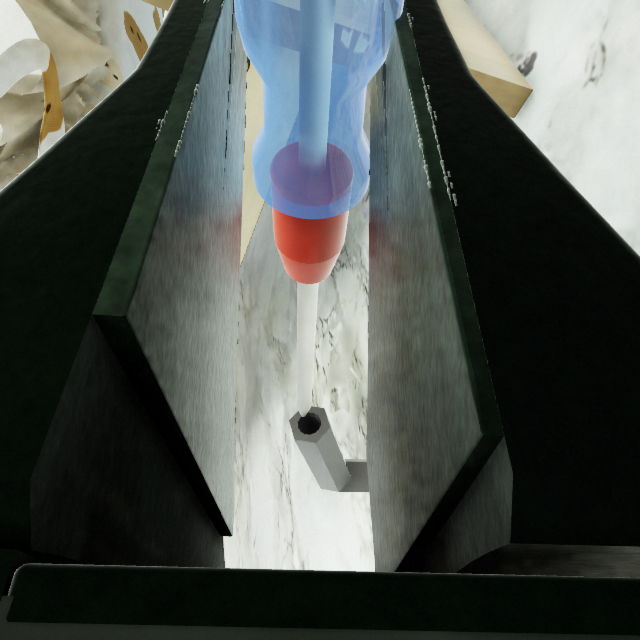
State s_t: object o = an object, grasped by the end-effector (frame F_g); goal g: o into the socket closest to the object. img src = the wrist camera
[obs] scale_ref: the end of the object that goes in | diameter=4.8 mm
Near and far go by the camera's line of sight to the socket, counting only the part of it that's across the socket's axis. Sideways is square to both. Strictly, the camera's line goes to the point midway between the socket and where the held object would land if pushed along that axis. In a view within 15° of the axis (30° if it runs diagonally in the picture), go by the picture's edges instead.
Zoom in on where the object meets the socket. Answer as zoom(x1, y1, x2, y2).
zoom(240, 350, 340, 450)
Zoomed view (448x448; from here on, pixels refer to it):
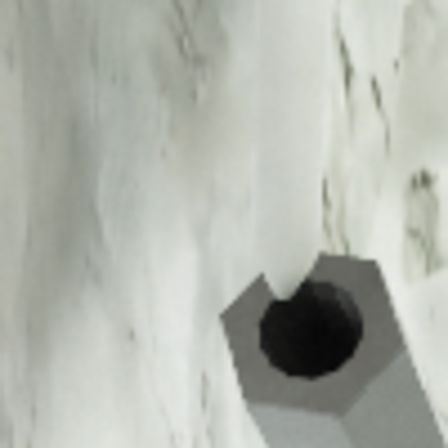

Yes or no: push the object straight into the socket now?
No. Tilt the object's tail end 10° left and 8° away from the camera, pivoting on its leading end. Then guide it straight in.
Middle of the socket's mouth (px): (310, 329)
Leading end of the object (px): (283, 291)
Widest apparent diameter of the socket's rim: 108 px
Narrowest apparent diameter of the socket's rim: 95 px
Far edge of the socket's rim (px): (290, 285)
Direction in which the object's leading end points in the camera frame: [-0.04, 0.52, 0.85]
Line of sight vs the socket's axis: 27°
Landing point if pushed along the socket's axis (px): (303, 333)
